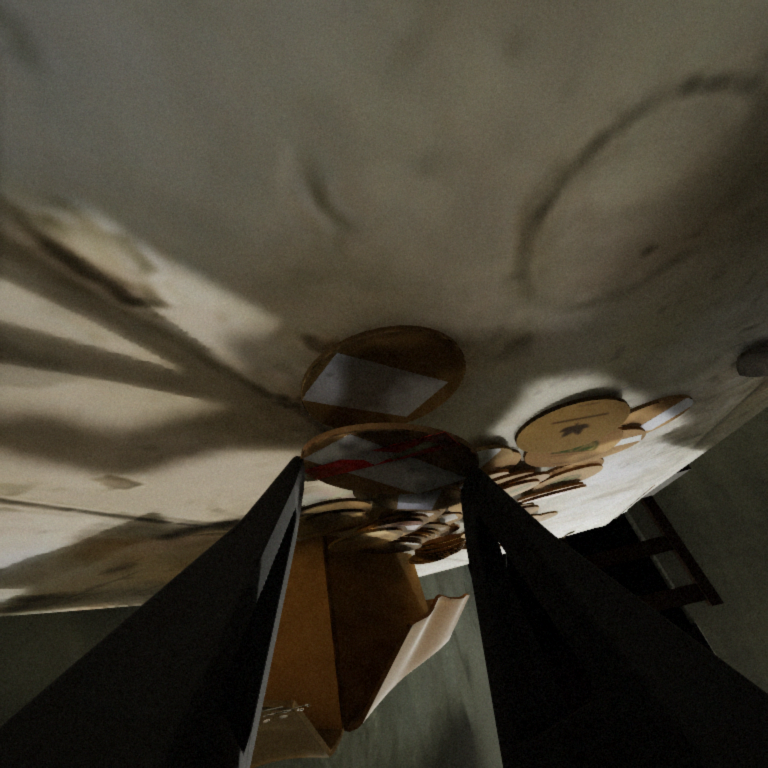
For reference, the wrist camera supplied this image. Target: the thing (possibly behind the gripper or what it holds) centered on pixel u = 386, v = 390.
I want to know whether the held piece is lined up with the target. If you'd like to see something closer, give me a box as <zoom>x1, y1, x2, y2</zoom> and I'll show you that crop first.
<zoom>220, 240, 530, 550</zoom>
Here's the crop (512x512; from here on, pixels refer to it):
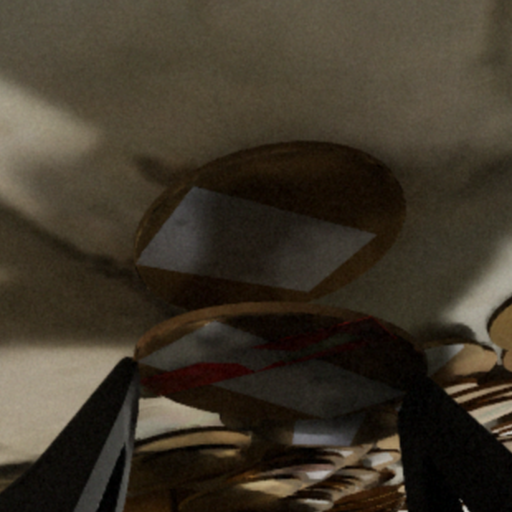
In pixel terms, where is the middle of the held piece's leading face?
[279, 368]
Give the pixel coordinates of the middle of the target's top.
[274, 248]
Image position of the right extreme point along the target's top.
[407, 216]
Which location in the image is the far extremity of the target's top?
[287, 310]
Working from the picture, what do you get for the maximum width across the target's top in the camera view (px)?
278
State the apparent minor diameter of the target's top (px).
157
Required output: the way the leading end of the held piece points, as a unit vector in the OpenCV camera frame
[0.03, -0.82, 0.56]
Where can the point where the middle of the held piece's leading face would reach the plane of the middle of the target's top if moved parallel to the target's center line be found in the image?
[258, 276]
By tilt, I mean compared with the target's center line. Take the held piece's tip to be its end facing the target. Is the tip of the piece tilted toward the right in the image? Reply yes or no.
yes
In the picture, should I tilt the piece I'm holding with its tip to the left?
Yes
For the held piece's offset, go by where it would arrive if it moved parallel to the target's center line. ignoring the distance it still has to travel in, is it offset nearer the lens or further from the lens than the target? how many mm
further from the lens, 9.1 mm
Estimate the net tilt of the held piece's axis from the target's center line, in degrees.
13
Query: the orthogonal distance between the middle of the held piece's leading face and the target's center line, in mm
10.2
